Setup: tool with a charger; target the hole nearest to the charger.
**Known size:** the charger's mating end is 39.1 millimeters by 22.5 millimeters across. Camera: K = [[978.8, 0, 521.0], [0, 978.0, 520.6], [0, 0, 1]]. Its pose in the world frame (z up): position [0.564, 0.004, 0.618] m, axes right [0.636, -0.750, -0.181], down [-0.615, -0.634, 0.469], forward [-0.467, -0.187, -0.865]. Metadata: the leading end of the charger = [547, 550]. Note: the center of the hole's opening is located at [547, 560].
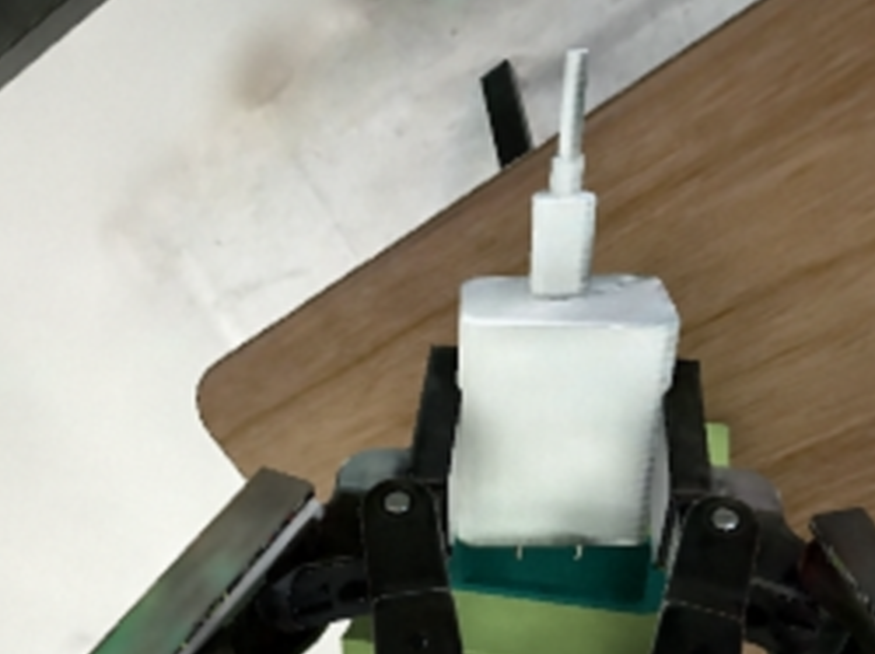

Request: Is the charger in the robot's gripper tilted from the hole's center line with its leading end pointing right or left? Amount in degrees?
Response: 1 degree left

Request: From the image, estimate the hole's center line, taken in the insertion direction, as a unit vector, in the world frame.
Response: [-0.78, -0.63, 0.00]

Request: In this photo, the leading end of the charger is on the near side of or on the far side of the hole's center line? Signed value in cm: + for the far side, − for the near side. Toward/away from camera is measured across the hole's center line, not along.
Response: 0.25

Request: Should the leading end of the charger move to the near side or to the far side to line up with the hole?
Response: near side

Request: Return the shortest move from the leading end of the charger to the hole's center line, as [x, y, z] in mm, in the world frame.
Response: [0.2, -0.3, 2.5]

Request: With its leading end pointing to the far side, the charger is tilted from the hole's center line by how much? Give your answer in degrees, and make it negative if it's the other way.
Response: 5

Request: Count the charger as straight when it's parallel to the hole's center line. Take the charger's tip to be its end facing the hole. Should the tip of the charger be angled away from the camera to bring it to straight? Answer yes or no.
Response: no

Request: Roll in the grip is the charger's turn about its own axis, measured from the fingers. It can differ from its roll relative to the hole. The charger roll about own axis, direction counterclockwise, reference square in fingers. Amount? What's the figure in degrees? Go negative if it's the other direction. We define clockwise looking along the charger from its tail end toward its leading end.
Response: 8

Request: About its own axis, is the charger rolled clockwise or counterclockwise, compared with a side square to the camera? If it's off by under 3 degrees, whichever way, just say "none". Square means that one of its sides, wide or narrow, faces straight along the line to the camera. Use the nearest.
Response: counterclockwise

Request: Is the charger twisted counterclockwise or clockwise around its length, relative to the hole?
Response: counterclockwise

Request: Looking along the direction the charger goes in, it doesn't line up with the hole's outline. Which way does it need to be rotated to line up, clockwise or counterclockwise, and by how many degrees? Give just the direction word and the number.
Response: clockwise 16
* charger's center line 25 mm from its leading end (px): [554, 449]
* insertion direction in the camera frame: [-0.02, 0.88, 0.48]
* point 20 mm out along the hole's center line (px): [550, 475]
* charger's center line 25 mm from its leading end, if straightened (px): [551, 443]
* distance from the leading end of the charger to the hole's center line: 0.25 cm
